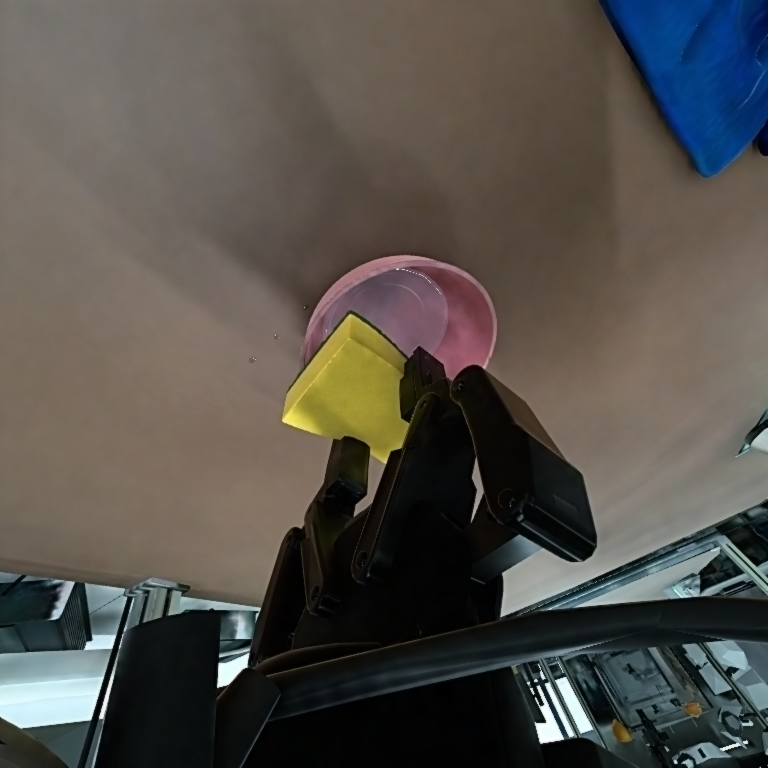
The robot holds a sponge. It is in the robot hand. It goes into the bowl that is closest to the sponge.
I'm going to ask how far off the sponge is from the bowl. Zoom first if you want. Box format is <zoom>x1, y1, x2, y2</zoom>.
<zoom>170, 100, 640, 570</zoom>
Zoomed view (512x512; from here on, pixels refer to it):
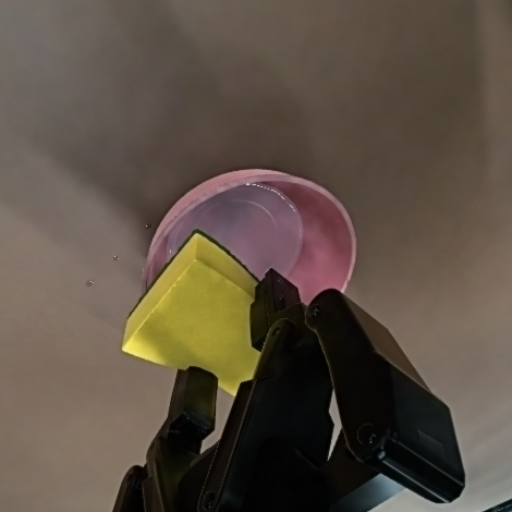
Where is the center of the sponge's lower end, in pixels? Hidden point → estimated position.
(230, 313)
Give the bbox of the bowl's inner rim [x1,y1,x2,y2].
[147, 181, 352, 358]
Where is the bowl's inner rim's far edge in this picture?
(277, 348)
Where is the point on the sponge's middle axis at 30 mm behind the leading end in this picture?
(235, 349)
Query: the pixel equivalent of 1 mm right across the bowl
1.6
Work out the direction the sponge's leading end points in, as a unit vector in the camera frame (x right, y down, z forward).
[-0.09, -0.63, 0.77]
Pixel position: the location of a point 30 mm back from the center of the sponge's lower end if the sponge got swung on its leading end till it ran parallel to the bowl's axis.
(244, 349)
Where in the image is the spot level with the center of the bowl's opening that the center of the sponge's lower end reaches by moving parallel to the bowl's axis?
(226, 302)
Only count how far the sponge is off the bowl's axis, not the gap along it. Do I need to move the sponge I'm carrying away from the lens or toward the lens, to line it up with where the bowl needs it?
I need to move it toward the lens.
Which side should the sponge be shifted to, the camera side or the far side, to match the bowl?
The camera side, 3.3 mm.
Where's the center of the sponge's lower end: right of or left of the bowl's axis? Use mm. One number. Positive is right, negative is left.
-19.7
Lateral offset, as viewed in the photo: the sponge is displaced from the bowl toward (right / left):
Left
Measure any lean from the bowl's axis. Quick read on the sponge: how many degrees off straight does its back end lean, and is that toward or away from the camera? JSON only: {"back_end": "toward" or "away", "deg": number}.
{"back_end": "toward", "deg": 5}
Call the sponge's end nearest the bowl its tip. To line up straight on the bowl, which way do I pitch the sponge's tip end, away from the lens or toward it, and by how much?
Toward the lens, 5°
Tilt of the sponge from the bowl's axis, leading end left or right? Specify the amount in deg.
Right, 8°
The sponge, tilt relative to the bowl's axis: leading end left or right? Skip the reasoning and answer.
Right
